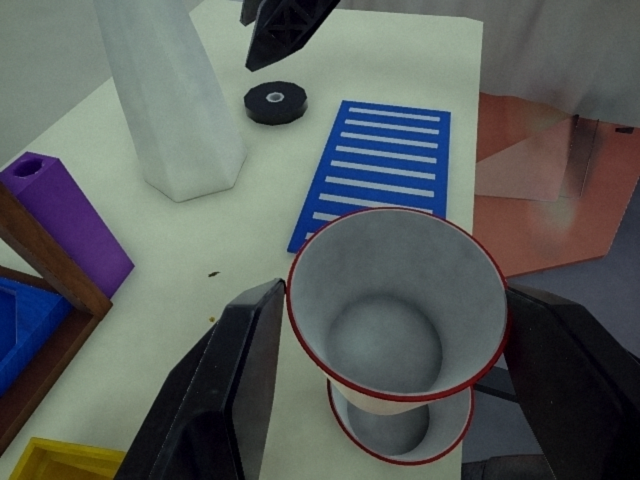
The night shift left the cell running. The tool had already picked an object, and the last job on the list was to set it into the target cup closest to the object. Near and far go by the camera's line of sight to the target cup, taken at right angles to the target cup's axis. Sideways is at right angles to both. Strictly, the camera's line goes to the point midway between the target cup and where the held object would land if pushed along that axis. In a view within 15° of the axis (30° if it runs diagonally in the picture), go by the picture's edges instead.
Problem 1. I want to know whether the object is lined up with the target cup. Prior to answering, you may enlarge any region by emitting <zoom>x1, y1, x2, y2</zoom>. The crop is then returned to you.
<zoom>200, 140, 540, 480</zoom>
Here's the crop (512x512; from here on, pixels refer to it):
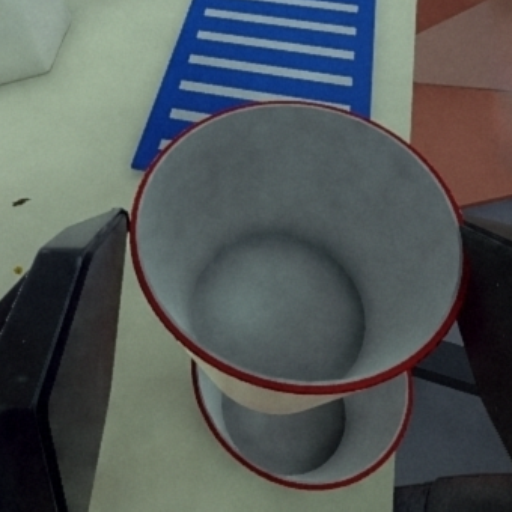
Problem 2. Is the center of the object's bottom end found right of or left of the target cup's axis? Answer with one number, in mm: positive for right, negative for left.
-8.3
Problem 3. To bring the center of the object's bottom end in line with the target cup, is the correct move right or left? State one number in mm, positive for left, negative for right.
-8.3
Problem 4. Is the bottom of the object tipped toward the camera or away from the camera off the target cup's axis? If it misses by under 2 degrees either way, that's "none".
none
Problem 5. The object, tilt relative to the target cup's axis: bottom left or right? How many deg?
Right, 1 degree
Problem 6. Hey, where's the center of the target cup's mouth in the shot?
(300, 364)
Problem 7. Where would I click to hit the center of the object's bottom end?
(272, 333)
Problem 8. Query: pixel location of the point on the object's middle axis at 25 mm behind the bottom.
(281, 286)
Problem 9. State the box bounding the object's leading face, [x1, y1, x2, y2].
[195, 263, 350, 415]
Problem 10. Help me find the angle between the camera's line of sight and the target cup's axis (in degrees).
20 degrees
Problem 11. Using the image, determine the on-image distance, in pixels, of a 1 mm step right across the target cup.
4.3
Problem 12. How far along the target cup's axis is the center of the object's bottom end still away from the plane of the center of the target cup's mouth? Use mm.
13.9 mm
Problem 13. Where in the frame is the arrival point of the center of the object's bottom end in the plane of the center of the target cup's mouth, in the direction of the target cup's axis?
(266, 354)
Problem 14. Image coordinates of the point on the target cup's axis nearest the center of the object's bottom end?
(308, 344)
